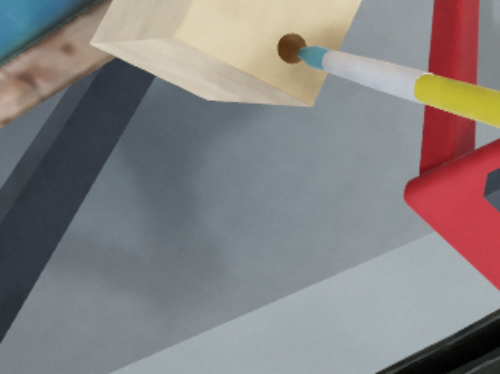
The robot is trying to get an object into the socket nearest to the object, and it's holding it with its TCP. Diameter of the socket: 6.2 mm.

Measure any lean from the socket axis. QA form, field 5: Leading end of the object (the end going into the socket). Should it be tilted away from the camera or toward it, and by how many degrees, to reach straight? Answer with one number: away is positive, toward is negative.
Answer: 4°
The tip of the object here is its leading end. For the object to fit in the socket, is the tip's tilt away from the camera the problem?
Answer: No
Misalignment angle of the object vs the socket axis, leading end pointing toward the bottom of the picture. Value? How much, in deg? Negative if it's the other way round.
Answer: -9
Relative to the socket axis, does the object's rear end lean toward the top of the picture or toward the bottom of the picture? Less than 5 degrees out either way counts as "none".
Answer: Down
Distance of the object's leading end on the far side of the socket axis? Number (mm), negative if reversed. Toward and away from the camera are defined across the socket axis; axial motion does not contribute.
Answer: 1.3
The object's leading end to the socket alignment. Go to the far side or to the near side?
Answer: Near side
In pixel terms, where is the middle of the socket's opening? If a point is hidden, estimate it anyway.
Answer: [292, 48]
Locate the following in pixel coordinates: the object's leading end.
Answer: [301, 52]
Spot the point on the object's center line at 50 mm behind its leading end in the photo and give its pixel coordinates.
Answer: [447, 94]
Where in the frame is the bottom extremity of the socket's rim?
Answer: [292, 64]
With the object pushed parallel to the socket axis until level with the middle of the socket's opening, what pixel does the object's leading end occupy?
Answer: [298, 53]
